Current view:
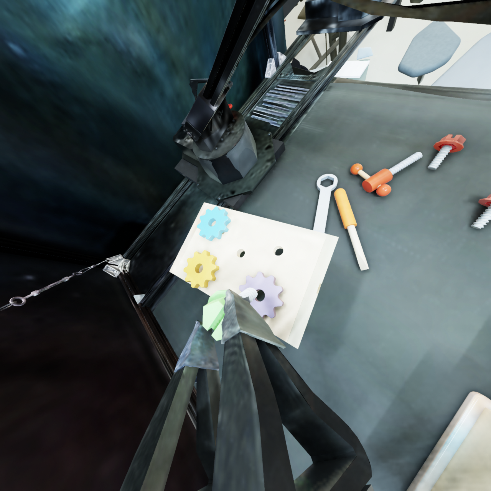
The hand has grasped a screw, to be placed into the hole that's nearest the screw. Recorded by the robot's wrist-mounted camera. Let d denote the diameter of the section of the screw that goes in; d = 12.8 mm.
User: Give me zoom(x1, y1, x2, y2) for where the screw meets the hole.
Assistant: zoom(210, 240, 310, 340)
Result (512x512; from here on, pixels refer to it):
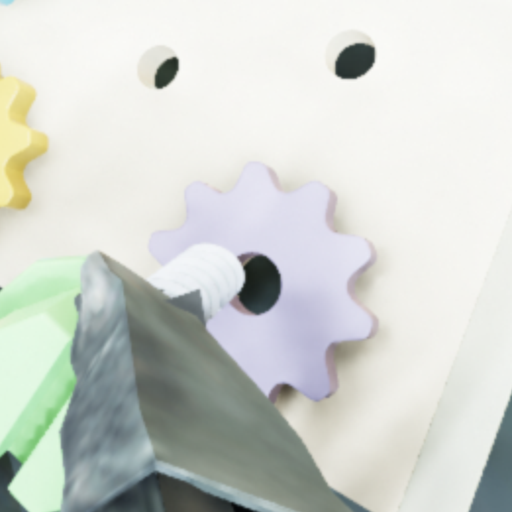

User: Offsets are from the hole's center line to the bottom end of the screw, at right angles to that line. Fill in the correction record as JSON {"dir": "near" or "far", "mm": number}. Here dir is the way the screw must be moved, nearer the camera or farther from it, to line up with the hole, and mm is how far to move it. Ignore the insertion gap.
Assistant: {"dir": "far", "mm": 2.2}

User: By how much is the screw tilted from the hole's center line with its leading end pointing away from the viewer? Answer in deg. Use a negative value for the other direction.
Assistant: -1.8

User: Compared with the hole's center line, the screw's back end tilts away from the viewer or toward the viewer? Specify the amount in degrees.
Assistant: 1.8° away

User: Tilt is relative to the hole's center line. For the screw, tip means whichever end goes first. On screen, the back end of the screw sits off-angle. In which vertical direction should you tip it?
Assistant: Up

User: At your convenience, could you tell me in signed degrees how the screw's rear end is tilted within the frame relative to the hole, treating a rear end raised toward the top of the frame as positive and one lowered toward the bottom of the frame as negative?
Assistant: -20.9°

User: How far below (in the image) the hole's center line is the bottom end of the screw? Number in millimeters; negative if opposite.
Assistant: -1.9

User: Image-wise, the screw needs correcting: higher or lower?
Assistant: Lower
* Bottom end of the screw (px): [218, 269]
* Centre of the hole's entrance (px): [252, 283]
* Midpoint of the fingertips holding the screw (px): [35, 339]
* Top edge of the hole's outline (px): [255, 252]
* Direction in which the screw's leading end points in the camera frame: [0.42, -0.06, 0.91]
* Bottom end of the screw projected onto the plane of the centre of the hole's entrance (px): [262, 275]
